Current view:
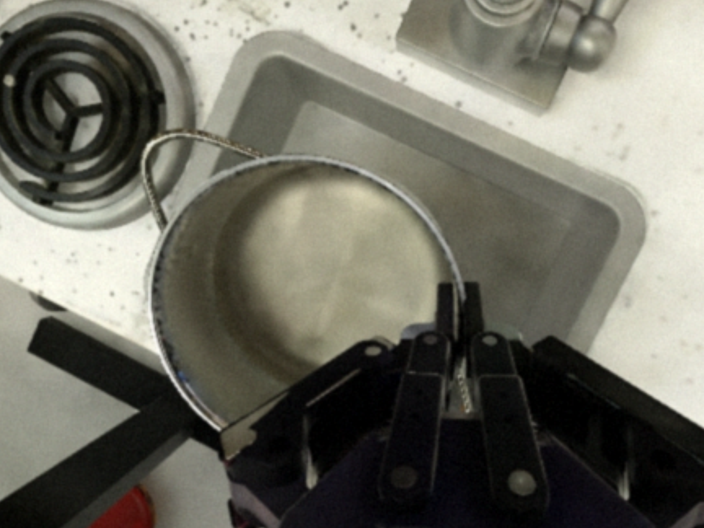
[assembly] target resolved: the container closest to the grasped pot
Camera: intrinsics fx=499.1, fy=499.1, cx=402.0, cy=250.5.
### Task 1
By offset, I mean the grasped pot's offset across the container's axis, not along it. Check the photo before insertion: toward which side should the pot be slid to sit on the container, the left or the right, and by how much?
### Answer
The right, 20 mm
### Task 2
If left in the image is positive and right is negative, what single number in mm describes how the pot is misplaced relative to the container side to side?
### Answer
+20 mm
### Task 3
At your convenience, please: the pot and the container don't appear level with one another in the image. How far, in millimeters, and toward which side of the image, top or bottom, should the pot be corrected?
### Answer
Toward the top, 8 mm
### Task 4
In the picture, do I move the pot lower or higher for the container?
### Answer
Move it higher in the picture.
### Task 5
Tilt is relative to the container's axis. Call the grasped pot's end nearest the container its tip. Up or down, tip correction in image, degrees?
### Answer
Down 8°
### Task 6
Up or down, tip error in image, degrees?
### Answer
Up 8°
